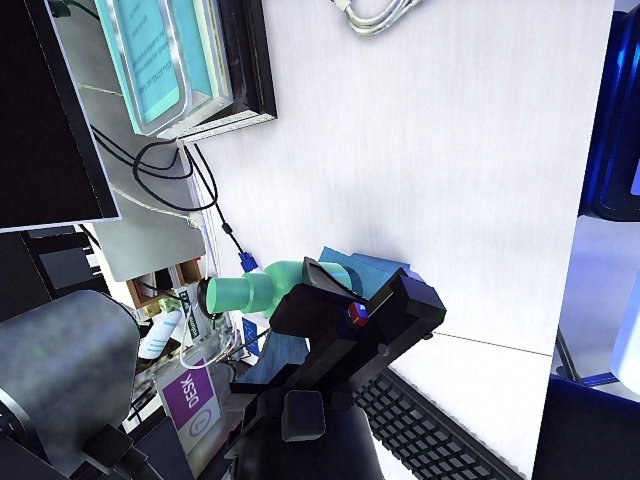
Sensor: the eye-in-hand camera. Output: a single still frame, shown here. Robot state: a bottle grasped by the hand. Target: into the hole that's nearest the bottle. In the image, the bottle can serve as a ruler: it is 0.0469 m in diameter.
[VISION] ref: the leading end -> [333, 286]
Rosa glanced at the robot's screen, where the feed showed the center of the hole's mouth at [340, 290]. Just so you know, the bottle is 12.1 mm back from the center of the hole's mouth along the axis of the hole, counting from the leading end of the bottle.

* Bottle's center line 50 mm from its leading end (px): [293, 289]
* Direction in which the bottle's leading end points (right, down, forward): [0.72, 0.12, 0.68]
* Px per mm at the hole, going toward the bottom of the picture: 1.0
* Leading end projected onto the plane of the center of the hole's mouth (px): [340, 287]
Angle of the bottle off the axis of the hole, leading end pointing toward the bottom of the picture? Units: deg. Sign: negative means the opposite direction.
-10.9
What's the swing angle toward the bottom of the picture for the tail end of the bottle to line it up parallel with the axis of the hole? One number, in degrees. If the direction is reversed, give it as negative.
-10.9
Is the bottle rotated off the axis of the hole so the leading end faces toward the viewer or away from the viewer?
Toward
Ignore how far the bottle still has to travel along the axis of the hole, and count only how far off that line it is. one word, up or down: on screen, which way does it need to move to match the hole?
down
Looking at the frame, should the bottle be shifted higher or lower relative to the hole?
Lower
